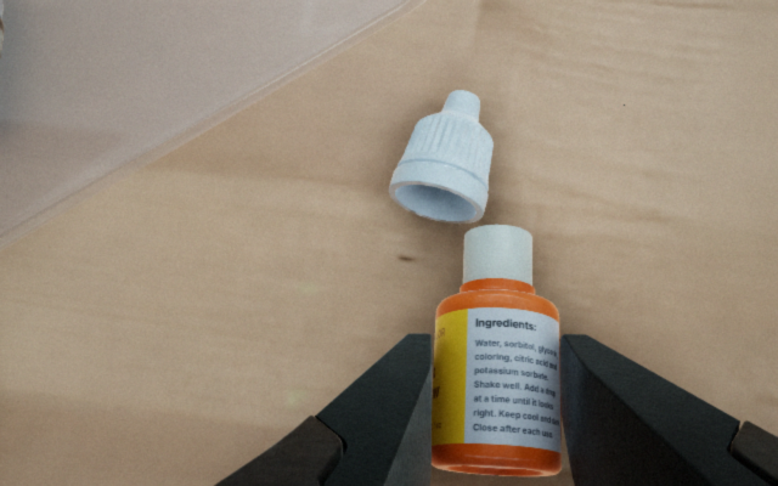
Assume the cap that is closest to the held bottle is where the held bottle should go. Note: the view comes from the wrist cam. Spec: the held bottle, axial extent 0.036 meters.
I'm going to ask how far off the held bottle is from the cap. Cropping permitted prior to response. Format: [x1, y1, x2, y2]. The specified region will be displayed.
[280, 80, 680, 480]
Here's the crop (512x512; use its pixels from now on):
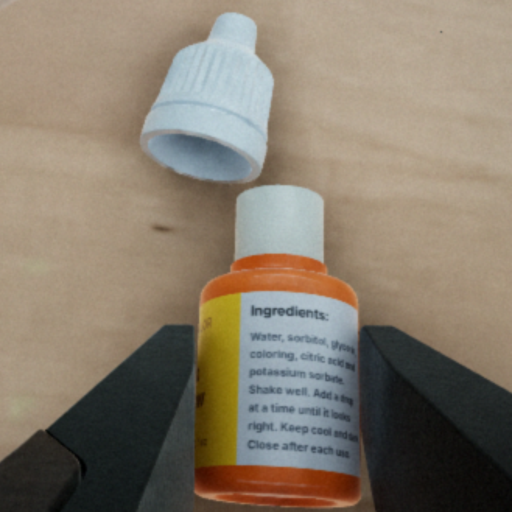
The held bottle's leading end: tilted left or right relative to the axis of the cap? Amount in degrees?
12° left
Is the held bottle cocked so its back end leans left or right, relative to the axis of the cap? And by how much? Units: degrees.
12° right
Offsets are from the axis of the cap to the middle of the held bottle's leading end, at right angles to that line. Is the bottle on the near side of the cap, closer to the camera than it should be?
Yes
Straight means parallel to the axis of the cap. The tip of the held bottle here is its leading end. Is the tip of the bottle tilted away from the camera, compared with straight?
Yes
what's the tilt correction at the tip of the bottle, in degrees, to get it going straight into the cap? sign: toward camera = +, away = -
+3°
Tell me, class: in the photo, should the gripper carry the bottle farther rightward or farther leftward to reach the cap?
It should carry it farther leftward.
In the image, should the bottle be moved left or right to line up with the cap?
Left
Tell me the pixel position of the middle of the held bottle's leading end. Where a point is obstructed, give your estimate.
[279, 201]
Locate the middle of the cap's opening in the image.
[199, 158]
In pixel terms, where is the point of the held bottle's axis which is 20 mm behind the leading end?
[277, 359]
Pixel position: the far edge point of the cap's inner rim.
[196, 176]
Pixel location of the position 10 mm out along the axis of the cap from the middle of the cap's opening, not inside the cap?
[180, 225]
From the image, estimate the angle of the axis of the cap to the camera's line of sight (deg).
69
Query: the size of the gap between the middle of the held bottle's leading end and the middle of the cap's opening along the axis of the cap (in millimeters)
5.8
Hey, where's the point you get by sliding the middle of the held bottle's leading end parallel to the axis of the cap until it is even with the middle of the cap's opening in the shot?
[289, 159]
